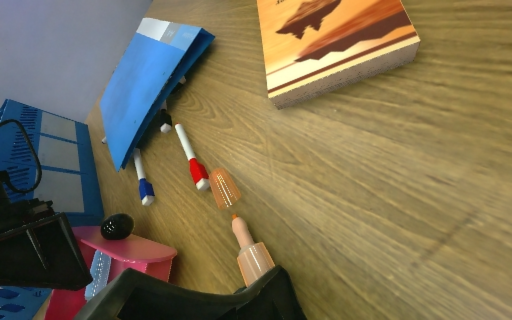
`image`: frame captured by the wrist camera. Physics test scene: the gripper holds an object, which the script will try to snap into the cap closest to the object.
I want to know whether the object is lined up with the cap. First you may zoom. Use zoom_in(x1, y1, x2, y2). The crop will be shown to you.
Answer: zoom_in(180, 180, 280, 280)
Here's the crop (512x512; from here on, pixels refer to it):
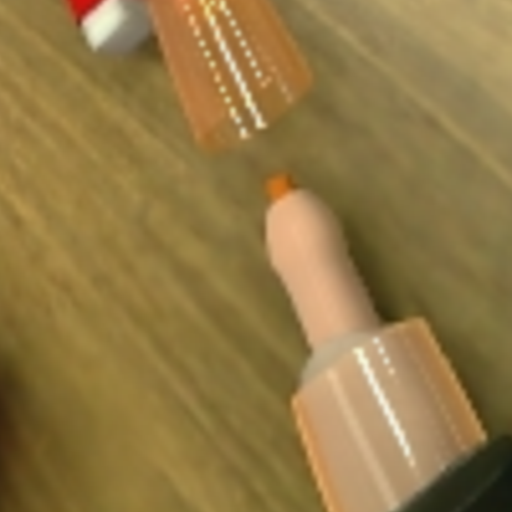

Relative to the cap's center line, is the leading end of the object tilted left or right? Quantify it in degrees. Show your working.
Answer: Leading end at (275, 175)
50 mm back along its center line: (405, 469)
If it were straight, that would be at (413, 465)
The difference has a component of 9.5 px left
At about 6.95 px/mm, that's 9.5 / 6.95 = 1.4 mm
Its back end leans asin(1.4 / 50) = 2° that way, so its leading end points right
=> Right, 2°

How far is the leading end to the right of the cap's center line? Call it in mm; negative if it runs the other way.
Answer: -1.6

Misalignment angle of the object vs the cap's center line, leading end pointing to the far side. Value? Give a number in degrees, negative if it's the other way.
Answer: 2
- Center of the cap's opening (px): (256, 113)
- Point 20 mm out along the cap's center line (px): (303, 211)
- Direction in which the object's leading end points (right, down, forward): [-0.45, -0.71, 0.54]
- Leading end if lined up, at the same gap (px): (282, 166)
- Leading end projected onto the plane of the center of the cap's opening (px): (250, 122)
